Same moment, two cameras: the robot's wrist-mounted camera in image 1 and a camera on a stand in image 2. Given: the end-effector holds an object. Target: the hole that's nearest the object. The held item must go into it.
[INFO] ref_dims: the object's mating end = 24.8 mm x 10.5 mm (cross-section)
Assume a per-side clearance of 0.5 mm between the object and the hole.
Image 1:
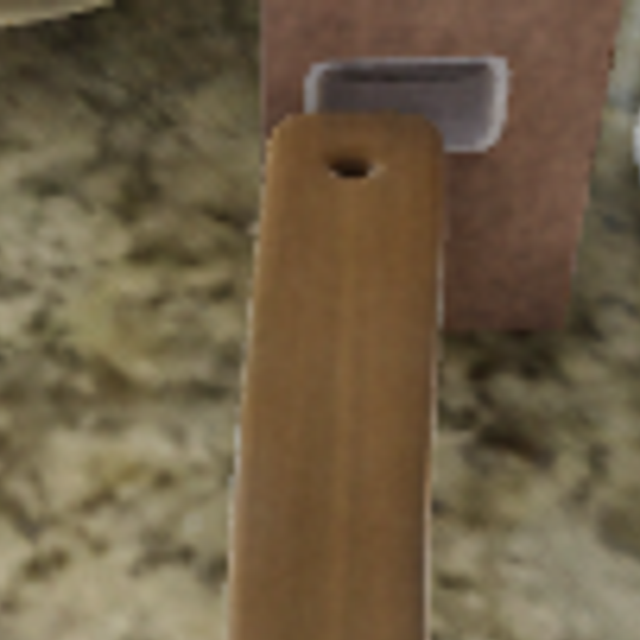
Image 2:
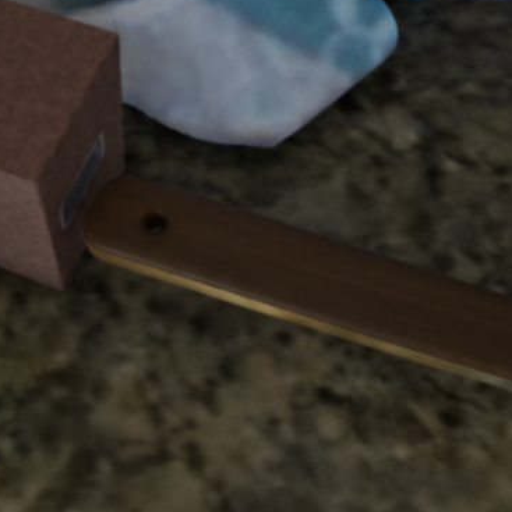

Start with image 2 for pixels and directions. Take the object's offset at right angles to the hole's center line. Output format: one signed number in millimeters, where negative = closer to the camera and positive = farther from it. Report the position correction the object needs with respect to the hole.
2.0
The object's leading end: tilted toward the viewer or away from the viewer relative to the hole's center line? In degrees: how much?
Away, 6 degrees
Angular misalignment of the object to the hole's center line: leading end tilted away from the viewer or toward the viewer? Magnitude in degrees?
Away, 6 degrees
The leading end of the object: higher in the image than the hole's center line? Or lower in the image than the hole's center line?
Lower
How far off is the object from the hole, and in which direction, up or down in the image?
6.9 mm down
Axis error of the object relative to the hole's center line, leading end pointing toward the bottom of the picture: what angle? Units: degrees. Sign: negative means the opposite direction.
2
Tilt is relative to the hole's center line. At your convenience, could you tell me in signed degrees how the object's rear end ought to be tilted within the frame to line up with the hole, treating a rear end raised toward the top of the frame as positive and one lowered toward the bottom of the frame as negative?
-2°
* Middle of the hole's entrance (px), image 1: (404, 107)
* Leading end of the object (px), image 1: (354, 142)
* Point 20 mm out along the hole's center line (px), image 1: (405, 188)
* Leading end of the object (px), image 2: (92, 210)
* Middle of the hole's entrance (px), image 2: (83, 180)
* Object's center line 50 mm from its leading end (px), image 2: (267, 265)
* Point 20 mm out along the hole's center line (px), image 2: (149, 203)
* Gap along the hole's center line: 6.0 mm
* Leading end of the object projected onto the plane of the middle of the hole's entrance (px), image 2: (72, 203)
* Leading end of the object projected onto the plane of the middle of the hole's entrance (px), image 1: (355, 118)
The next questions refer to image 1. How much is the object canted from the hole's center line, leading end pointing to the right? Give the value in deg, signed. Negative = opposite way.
0
